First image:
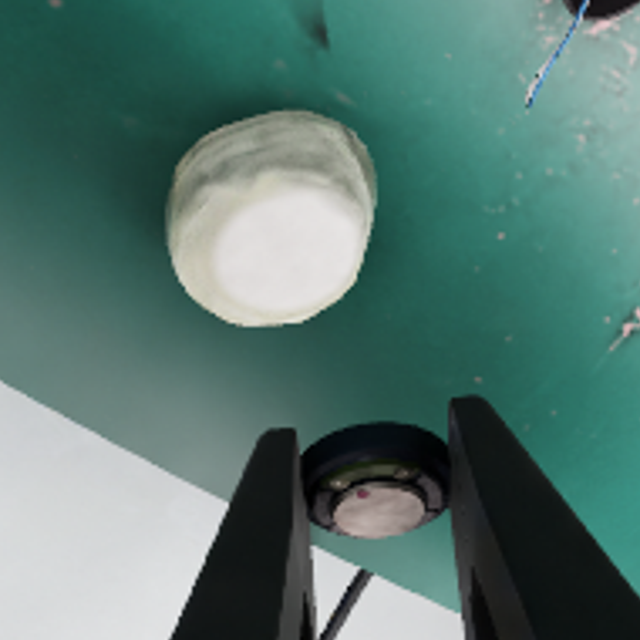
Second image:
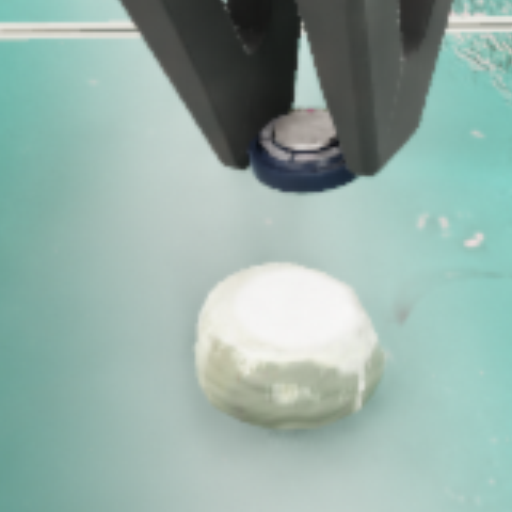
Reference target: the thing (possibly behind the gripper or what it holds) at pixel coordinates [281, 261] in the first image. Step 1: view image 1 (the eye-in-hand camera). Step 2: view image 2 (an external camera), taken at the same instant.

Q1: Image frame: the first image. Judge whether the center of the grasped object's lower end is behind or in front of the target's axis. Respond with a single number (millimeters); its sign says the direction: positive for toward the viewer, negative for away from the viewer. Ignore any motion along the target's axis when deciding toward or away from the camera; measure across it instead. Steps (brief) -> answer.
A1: The first image: leading end at [375, 471], target at [281, 261]
The second image: leading end at [311, 159], target at [288, 306]
Let g be the gap along the axis, d the offset away from the first image's camera, and s the offset to the right in the first image
s ≈ 3.2 mm
In the first image it looks 22.3 mm out along the axis: 0.64 g + 0.77 d - 0.02 s = 22.3
In the second image it looks 19.1 mm out along the axis: 0.77 g - 0.61 d - 0.2 s = 19.1
Solving: g = 29.3 mm, d = 4.7 mm
Answer: -4.7

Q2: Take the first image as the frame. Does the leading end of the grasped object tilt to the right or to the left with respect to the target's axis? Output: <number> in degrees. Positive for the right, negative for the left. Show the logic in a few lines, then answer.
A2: Leading end at [375, 471]
10 mm back along its center line: [383, 558]
If it were straight, that would be at [401, 554]
The difference has a component of 17.9 px to the left
At about 10.85 px/mm, that's 17.9 / 10.85 = 1.6 mm
Its tail end leans asin(1.6 / 10) = 9° that way, so its leading end points to the right
Answer: 9
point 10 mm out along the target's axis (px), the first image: [296, 318]
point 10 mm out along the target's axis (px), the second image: [292, 250]
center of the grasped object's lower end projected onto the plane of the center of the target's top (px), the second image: [297, 331]
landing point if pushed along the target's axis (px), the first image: [315, 282]
